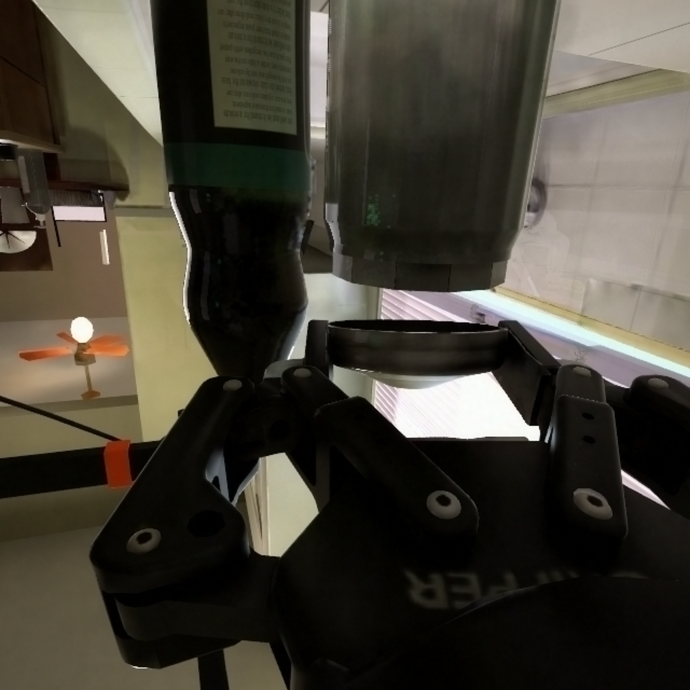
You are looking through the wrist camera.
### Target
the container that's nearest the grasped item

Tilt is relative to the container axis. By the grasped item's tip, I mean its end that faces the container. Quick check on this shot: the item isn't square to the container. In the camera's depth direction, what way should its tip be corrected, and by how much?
Toward the camera, 12°
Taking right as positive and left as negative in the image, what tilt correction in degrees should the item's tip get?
3°
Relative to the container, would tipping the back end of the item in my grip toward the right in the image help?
No
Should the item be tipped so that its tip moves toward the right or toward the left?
Its tip should move toward the right.
